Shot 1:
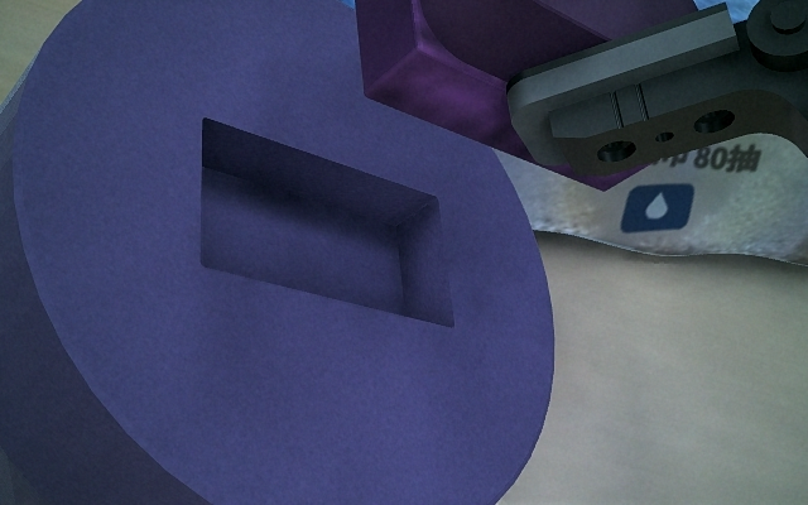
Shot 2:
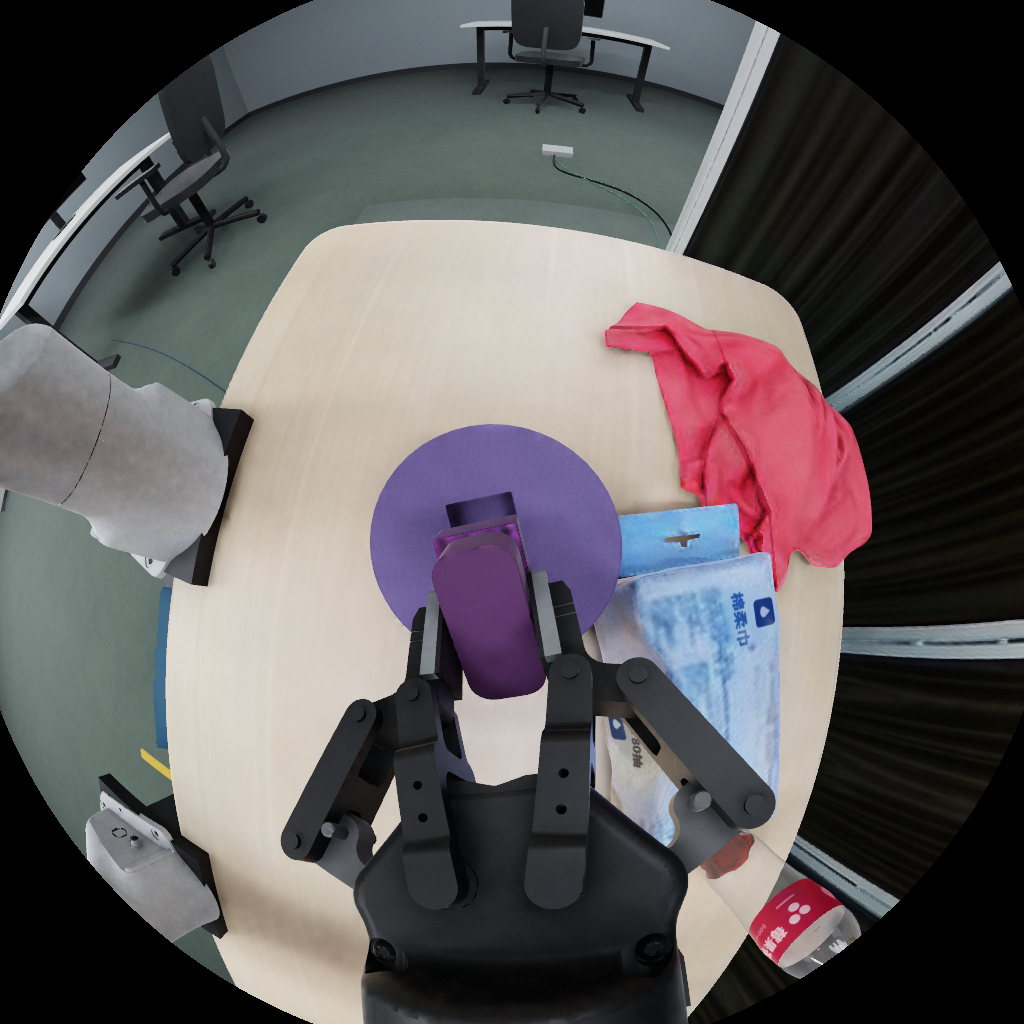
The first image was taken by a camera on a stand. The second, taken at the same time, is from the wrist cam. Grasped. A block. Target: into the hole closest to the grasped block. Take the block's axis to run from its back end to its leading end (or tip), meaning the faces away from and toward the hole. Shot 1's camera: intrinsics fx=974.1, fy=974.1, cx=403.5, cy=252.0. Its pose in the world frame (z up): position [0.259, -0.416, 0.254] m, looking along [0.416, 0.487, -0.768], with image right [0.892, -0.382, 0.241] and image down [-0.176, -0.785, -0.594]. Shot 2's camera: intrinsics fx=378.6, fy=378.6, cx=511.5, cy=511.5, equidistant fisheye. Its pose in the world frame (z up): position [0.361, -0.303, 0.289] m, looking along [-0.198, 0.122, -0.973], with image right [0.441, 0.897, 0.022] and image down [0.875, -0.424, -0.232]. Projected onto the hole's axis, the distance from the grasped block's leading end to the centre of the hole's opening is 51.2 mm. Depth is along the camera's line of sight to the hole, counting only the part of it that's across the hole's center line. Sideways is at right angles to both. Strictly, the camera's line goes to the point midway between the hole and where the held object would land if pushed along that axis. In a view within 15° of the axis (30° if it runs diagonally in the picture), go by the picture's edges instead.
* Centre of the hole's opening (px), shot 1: (334, 227)
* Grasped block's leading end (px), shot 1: (483, 82)
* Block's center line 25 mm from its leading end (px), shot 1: (580, 8)
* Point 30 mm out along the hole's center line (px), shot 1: (419, 164)
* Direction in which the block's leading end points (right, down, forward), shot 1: [-0.63, 0.41, 0.66]
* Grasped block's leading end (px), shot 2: (497, 593)
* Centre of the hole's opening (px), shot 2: (492, 557)
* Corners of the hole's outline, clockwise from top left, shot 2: (445, 505), (511, 490), (537, 606), (475, 617)
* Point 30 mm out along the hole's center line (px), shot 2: (486, 578)
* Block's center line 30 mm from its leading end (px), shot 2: (491, 628)
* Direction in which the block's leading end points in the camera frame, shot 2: [0.03, -0.21, 0.98]
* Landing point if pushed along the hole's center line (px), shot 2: (504, 554)
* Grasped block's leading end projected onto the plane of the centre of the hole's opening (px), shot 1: (331, 200)
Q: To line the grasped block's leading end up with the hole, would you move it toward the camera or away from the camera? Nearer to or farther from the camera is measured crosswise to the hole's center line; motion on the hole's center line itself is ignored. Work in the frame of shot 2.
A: Away
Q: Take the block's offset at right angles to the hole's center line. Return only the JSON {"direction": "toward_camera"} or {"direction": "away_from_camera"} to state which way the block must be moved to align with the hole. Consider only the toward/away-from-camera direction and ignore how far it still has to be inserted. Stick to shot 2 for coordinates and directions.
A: {"direction": "away_from_camera"}
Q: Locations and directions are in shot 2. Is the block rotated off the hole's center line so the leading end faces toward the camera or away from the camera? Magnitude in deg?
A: 0°
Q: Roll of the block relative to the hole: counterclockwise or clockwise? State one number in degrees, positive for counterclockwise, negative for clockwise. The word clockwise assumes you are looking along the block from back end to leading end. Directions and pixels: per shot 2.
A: 1
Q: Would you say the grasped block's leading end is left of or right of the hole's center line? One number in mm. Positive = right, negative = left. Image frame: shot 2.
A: 6
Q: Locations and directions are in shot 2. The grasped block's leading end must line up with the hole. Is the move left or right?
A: Left
